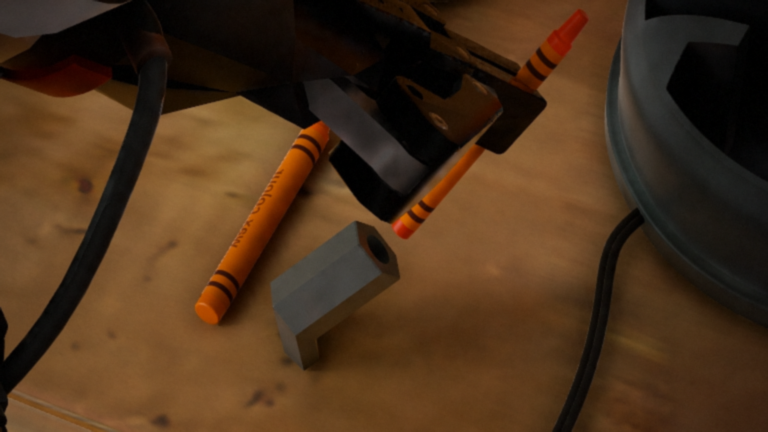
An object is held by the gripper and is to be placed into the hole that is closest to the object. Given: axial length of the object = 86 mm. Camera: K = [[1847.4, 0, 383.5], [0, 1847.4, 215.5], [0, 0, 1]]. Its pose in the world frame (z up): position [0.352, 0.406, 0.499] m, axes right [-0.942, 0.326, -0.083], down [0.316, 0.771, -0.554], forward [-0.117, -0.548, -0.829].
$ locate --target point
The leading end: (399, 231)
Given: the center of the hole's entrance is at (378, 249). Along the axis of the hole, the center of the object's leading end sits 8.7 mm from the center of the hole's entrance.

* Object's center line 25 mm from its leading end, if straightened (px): (464, 184)
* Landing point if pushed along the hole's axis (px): (377, 247)
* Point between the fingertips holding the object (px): (511, 111)

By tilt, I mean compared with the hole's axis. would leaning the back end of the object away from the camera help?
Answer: yes

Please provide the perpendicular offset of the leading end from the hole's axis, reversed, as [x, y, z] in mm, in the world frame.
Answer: [-0.1, 0.6, -0.2]

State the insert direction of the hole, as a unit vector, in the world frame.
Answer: [0.85, 0.00, -0.52]

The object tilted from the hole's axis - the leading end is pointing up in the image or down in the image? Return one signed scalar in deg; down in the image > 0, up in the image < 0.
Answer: 13
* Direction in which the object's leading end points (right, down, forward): [-0.60, 0.71, 0.37]
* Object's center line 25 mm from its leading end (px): (450, 171)
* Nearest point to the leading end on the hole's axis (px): (400, 233)
